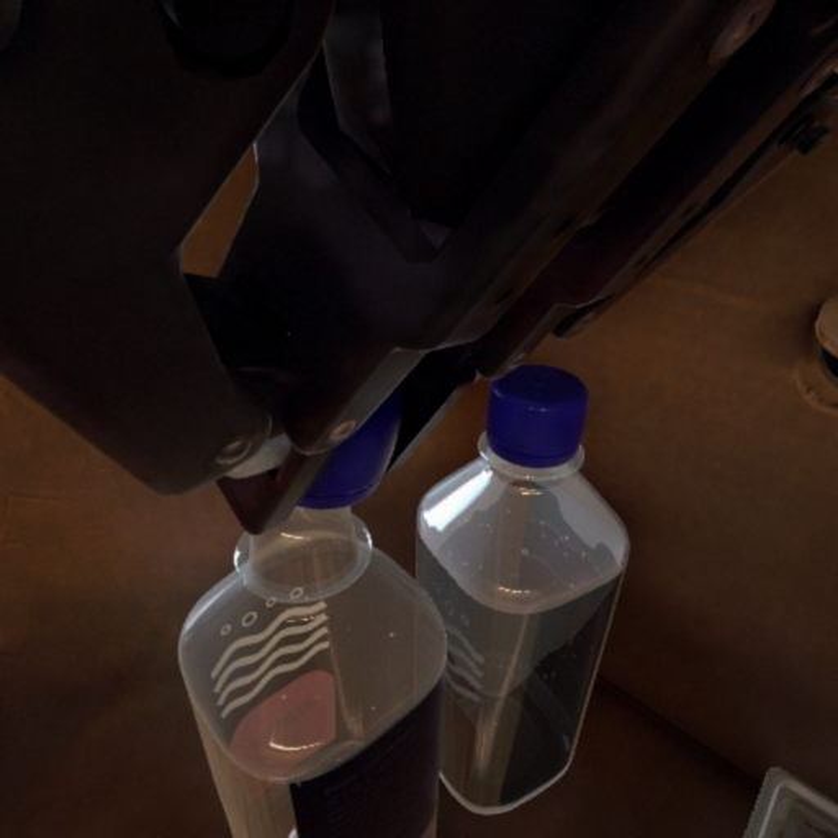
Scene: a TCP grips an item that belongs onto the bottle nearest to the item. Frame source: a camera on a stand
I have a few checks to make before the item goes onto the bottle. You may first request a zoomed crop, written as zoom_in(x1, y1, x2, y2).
zoom_in(160, 330, 430, 600)
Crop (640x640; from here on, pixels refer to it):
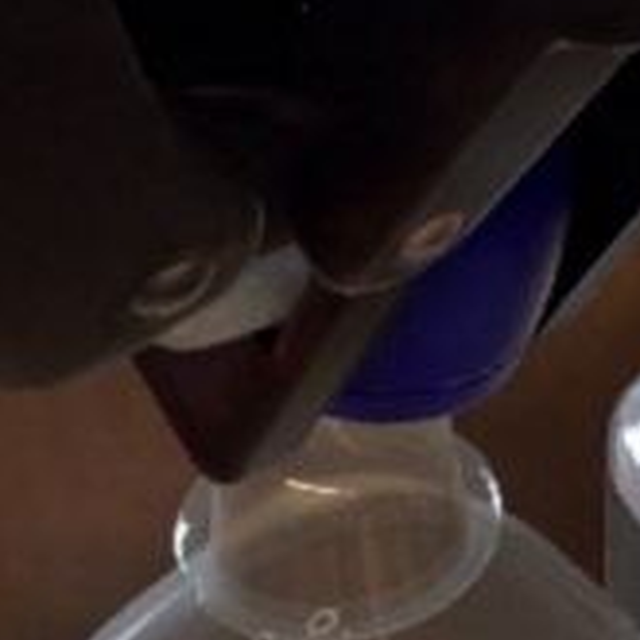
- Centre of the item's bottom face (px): (371, 314)
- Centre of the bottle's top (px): (324, 371)
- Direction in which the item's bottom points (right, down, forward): [-0.23, 0.78, 0.58]

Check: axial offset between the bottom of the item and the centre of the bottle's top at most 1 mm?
No
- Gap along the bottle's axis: 8.7 mm
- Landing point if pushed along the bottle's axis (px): (378, 389)
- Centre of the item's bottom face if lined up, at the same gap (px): (315, 296)

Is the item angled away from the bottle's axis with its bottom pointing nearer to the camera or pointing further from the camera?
Further

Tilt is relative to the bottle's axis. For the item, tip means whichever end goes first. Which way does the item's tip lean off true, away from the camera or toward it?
Away

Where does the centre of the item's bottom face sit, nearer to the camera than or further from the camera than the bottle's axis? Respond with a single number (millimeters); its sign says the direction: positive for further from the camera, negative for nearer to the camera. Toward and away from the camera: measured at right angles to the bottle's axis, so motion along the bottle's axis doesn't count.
-3.9

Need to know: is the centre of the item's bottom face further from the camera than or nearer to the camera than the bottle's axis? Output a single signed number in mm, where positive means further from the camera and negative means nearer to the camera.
-3.9

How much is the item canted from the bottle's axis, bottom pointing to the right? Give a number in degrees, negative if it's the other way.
-11

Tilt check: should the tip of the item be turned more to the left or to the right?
right
